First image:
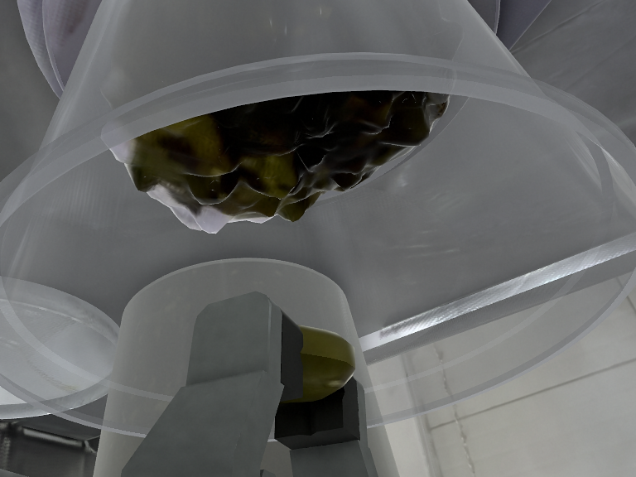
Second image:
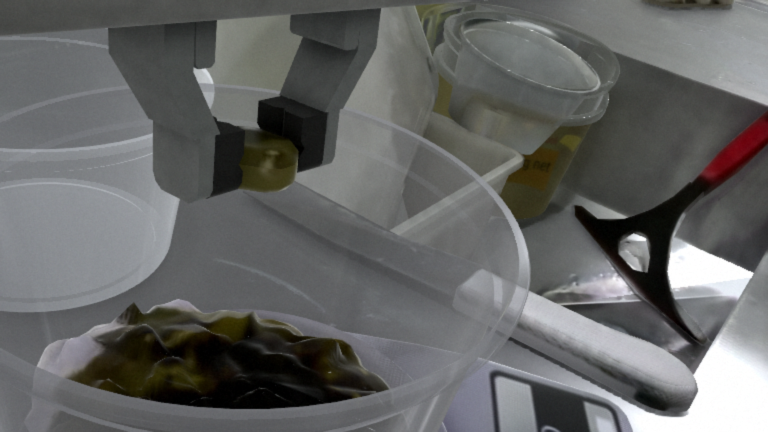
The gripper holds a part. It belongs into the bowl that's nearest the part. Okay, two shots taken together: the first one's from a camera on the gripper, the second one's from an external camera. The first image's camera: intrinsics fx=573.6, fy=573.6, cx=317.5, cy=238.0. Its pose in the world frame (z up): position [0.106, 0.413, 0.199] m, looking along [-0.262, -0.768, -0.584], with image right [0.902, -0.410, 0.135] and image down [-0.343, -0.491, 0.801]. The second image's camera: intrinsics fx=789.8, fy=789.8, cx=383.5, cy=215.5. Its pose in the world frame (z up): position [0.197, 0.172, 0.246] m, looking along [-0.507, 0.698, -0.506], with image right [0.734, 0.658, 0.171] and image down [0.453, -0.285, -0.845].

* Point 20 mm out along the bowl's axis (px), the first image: [333, 418]
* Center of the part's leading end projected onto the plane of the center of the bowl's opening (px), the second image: [247, 186]
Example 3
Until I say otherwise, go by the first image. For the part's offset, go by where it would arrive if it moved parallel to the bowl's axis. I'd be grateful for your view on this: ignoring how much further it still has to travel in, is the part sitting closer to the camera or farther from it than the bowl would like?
closer
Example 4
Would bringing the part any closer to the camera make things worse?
Yes
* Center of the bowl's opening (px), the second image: [241, 201]
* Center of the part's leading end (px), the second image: [248, 176]
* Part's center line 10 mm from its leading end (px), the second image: [250, 141]
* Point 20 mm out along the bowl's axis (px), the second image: [247, 133]
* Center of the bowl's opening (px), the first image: [321, 337]
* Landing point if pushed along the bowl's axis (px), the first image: [290, 334]
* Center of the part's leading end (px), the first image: [291, 346]
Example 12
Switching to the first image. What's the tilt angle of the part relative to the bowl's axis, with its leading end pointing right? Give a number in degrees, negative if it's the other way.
8
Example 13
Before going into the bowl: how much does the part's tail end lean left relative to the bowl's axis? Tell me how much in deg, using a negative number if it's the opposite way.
8
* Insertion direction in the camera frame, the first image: [-0.13, -0.80, 0.58]
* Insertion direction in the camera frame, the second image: [-0.17, 0.85, 0.51]
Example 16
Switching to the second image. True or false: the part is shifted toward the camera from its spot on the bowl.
False
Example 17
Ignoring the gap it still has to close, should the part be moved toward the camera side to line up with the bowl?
Yes
